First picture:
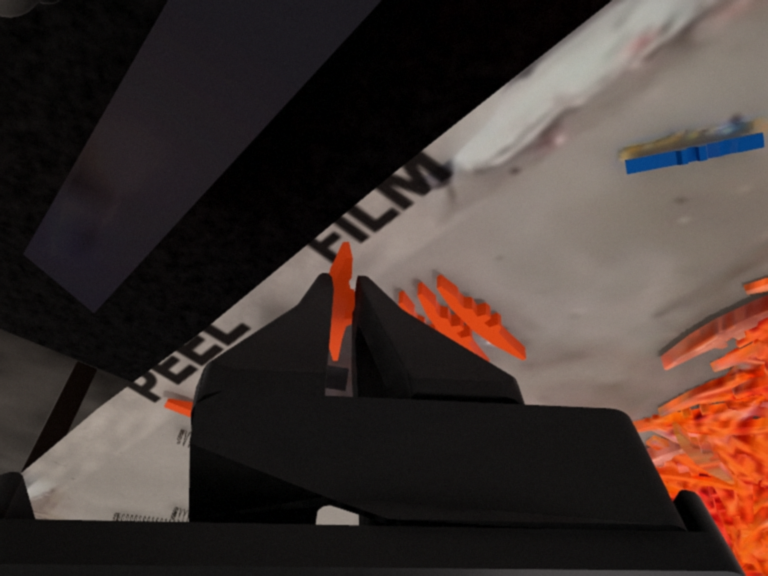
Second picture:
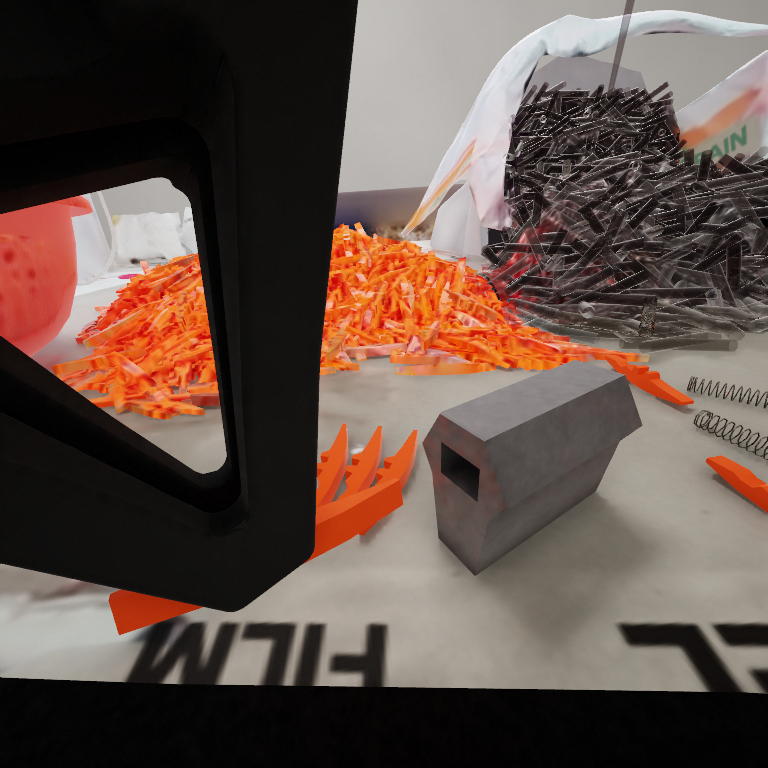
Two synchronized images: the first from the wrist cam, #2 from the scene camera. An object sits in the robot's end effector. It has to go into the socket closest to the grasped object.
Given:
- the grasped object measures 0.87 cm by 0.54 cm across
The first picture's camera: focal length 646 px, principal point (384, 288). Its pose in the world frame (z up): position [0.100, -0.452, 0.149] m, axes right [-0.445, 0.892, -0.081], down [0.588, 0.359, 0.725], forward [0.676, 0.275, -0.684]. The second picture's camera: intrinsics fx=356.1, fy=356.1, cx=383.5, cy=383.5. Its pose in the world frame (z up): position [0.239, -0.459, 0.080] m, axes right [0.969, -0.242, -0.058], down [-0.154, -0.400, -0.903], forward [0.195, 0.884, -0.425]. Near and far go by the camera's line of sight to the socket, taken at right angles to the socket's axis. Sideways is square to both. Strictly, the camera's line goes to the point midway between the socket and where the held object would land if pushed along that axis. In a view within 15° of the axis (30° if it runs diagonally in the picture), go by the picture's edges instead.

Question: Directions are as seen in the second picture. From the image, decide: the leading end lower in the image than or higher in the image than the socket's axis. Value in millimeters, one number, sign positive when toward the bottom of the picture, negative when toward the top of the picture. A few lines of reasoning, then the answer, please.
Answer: Leading end at (400, 491), socket at (458, 471)
Gap along the axis ≈ 15.7 mm
Pushed straight in, it lands at (458, 463)
Its miss has a component of 7.4 px toward the top of the picture
Scale that way ≈ 4.63 px/mm
Offset = 7.4 / 4.63 = 1.6 mm
So: -1.6
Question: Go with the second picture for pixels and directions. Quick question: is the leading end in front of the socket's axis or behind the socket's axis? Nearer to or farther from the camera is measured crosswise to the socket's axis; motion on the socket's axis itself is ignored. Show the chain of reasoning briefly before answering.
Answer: The second picture: leading end at (400, 491), socket at (458, 471)
The first picture: leading end at (333, 353), socket at (328, 376)
Let g be the gap along the axis, d the offset away from the second picture's camera, and s the offset downward in the second picture
s ≈ -1.6 mm
In the second picture it looks 12.6 mm out along the axis: 0.84 g + 0.54 d + 0.01 s = 12.6
In the first picture it looks 0.3 mm across the axis (right is positive): 0.68 d - 0.73 s = 0.3
Solving: g = 15.8 mm, d = -1.3 mm
So: In front
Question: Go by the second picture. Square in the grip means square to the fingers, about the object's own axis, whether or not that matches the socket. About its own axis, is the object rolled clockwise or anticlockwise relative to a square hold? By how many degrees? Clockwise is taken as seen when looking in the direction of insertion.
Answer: Anticlockwise, 10 degrees
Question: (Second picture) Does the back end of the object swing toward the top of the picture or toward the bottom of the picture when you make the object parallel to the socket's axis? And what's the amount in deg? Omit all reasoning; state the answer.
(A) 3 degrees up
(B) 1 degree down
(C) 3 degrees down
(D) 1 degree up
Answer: C
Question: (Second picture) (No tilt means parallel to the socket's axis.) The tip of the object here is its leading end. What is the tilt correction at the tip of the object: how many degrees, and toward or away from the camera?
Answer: 3° toward the camera
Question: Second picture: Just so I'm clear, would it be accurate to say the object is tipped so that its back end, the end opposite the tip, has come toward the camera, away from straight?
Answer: Yes
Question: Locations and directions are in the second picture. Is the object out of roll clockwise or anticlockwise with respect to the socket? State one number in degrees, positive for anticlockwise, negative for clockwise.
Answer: 17
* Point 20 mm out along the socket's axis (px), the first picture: (334, 339)
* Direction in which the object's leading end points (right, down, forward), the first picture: [-0.15, 0.62, 0.77]
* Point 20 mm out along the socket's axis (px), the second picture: (383, 508)
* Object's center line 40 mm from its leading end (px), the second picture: (179, 584)
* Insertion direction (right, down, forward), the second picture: [0.85, -0.27, 0.45]
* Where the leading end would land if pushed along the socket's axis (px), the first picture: (328, 382)
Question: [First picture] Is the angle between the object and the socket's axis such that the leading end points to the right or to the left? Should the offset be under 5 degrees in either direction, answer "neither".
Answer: neither
